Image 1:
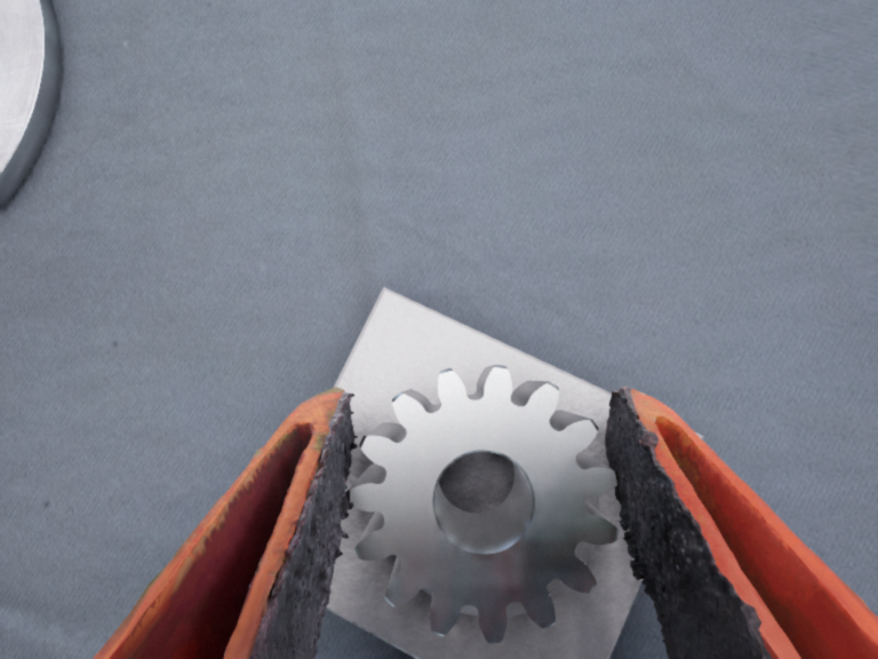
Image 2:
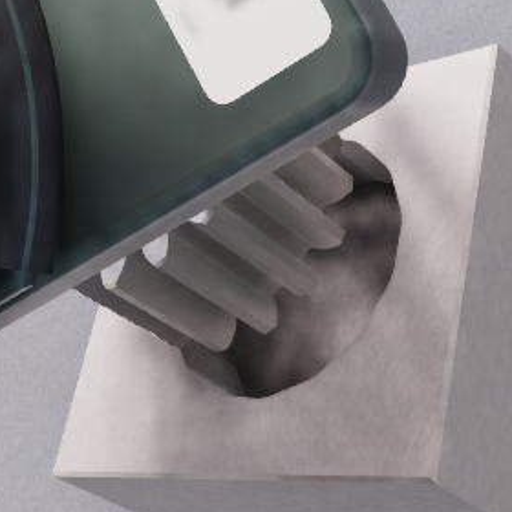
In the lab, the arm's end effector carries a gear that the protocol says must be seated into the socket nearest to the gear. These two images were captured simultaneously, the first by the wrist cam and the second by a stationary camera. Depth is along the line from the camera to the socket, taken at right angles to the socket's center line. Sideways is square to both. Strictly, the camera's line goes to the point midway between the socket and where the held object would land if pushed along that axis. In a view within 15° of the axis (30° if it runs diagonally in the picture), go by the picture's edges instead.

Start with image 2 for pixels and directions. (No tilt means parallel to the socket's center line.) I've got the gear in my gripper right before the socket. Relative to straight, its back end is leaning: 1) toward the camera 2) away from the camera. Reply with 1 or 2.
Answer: 1
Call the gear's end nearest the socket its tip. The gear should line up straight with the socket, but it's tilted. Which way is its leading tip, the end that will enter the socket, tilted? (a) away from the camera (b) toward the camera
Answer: a
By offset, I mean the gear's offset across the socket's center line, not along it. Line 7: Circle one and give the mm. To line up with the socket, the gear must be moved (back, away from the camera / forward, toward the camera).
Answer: Forward, toward the camera, 7.4 mm
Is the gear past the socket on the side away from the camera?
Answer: Yes
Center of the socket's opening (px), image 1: [491, 505]
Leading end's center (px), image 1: [476, 473]
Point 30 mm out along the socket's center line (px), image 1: [494, 535]
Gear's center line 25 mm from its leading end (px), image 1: [483, 501]
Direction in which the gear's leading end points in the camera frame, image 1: [0.02, 0.08, 1.00]
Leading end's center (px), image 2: [236, 223]
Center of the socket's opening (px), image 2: [279, 262]
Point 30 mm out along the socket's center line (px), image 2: [145, 171]
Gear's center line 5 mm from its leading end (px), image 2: [217, 210]
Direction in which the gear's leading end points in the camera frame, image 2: [0.63, 0.44, 0.65]
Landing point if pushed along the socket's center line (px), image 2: [258, 238]
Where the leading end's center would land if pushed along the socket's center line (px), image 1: [476, 471]
